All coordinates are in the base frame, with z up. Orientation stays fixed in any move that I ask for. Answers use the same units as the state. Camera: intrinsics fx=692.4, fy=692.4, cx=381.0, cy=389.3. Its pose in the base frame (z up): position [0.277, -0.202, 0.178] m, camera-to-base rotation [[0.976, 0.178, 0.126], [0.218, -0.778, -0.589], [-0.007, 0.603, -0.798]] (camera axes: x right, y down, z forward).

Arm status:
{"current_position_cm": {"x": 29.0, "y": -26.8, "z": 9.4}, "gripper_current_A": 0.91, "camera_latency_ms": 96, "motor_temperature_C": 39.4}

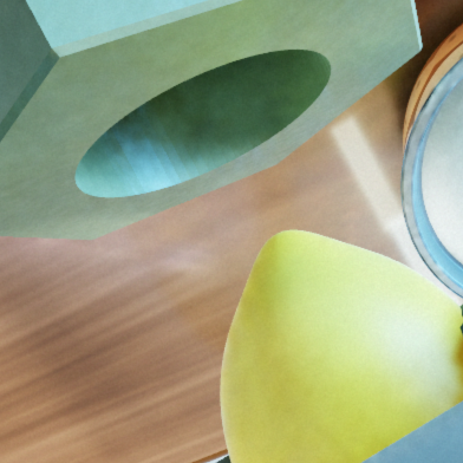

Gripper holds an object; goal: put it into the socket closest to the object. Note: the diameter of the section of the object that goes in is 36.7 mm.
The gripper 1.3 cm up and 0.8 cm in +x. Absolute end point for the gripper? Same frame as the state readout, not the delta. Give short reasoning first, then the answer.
Now at {"x": 29.0, "y": -26.8, "z": 9.4}
Move by {"x": 0.8, "y": 0.0, "z": 1.3}
x: 29.0 + 0.8 = 29.8
y: -26.8 + 0.0 = -26.8
z: 9.4 + 1.3 = 10.7
Answer: {"x": 29.8, "y": -26.8, "z": 10.7}
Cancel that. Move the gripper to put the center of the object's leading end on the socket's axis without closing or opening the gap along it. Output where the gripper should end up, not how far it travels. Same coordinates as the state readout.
{"x": 28.8, "y": -26.9, "z": 9.5}
